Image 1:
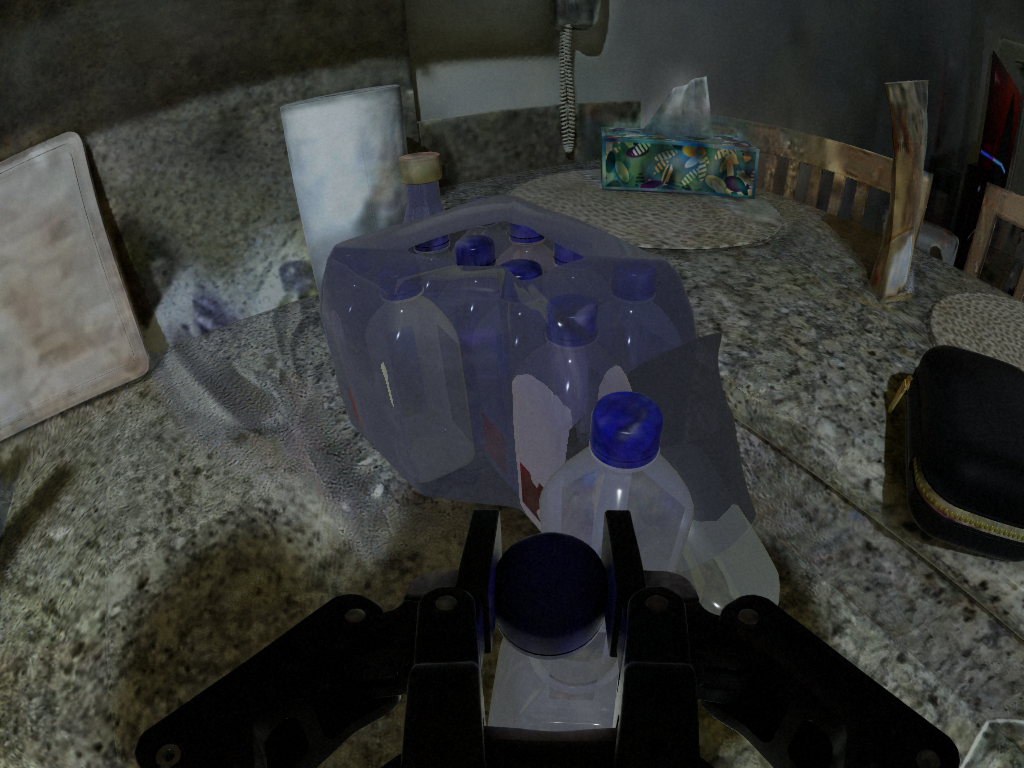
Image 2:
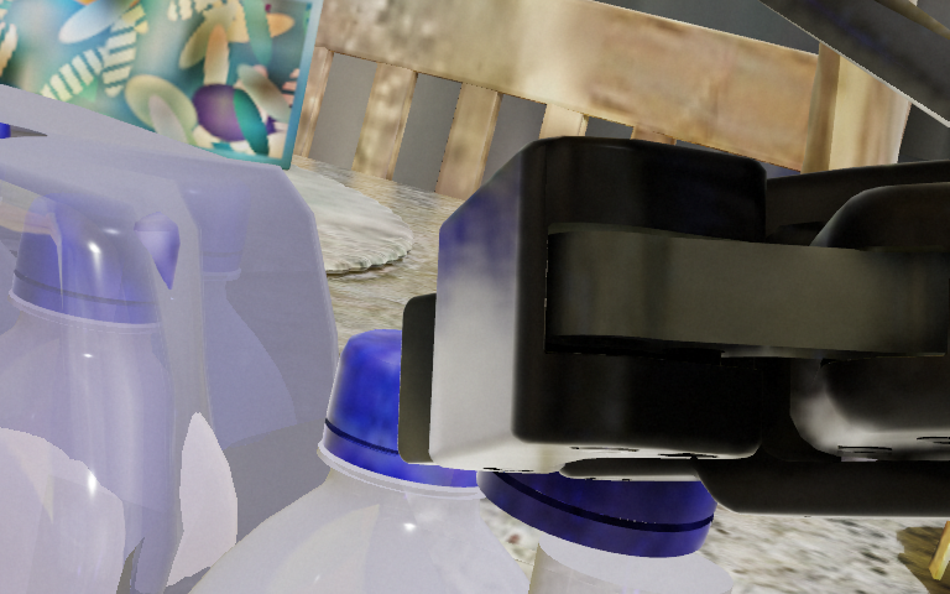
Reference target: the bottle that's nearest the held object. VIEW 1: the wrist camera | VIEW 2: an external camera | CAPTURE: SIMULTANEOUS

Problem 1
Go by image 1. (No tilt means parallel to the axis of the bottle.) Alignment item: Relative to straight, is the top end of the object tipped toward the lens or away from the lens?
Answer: The top end is tipped 6° toward the lens.

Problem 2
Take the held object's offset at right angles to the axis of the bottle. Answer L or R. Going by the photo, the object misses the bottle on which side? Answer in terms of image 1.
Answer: L
